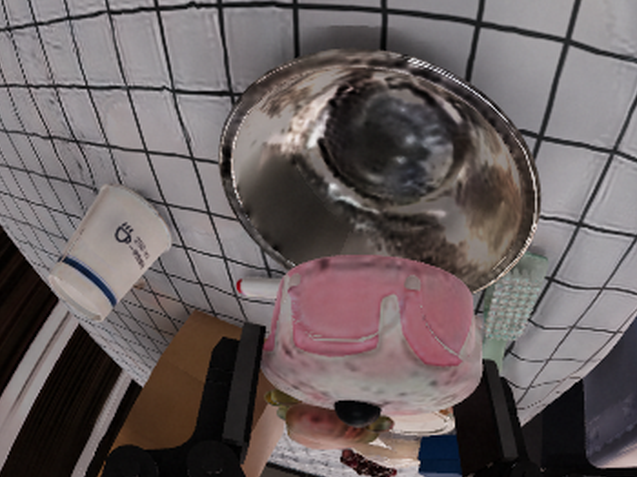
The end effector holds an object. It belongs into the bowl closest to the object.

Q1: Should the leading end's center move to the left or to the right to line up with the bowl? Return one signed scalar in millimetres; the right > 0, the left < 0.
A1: -11.9
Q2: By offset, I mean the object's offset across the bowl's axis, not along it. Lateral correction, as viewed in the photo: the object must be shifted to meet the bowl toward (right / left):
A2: Left
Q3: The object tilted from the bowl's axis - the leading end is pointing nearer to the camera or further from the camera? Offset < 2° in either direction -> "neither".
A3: nearer
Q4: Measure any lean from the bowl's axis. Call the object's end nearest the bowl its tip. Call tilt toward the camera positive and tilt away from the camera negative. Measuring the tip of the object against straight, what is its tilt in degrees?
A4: +12°
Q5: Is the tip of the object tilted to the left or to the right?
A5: The tip is tilted to the left.
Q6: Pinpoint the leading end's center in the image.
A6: [379, 294]
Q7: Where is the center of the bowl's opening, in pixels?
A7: [369, 211]
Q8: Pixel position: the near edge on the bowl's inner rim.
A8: [403, 68]
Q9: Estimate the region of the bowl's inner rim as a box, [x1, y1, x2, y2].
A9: [226, 62, 530, 303]
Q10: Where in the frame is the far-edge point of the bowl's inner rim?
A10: [348, 295]
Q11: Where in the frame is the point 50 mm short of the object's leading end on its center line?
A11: [367, 442]
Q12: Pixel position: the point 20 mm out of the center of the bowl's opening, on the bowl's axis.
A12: [357, 247]
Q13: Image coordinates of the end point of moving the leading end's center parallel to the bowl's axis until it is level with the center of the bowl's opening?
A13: [397, 221]
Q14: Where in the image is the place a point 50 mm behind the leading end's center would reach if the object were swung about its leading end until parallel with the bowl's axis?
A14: [342, 433]
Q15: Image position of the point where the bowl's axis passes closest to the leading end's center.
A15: [345, 283]
